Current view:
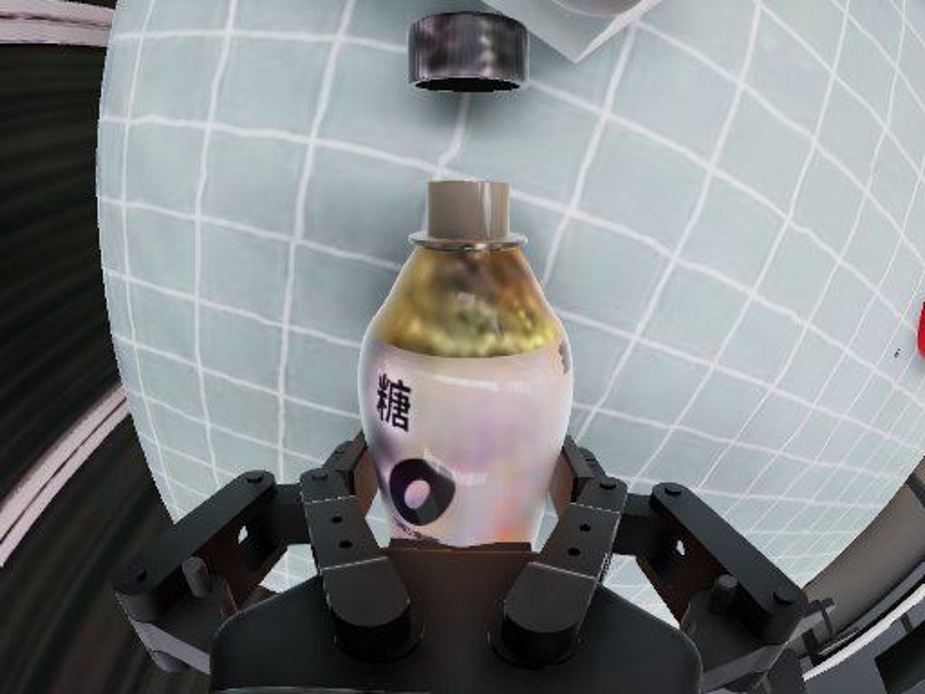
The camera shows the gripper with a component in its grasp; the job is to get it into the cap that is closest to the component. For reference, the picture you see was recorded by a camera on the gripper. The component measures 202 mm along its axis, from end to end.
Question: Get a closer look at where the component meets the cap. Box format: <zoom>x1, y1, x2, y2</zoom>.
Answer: <zoom>170, 0, 700, 530</zoom>
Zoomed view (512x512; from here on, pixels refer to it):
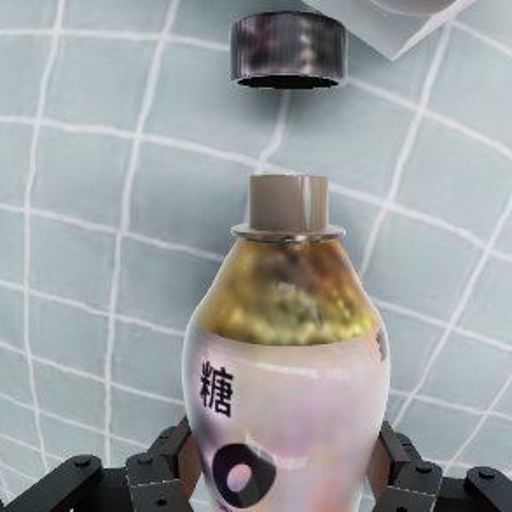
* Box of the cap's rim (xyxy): [237, 74, 338, 88]
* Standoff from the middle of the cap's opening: 26.6 mm
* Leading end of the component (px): (288, 175)
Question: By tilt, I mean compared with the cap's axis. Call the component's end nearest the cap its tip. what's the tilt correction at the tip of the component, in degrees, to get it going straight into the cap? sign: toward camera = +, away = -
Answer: +6°
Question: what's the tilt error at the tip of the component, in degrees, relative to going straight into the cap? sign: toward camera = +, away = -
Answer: -6°
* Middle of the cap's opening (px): (287, 82)
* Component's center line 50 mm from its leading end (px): (287, 342)
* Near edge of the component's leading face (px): (288, 174)
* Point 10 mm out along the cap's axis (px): (287, 116)
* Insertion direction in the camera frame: [0.00, -0.87, -0.49]
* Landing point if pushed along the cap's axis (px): (289, 80)
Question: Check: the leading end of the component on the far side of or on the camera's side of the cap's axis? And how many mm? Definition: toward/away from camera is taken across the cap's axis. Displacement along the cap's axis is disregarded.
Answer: Hard to tell from this view: probably between 6.0 mm to the camera's side and 10.0 mm to the far side. A closer look or another angle would help.
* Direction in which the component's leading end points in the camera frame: [0.00, -0.92, -0.39]
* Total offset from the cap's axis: 3.5 mm
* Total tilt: 6°
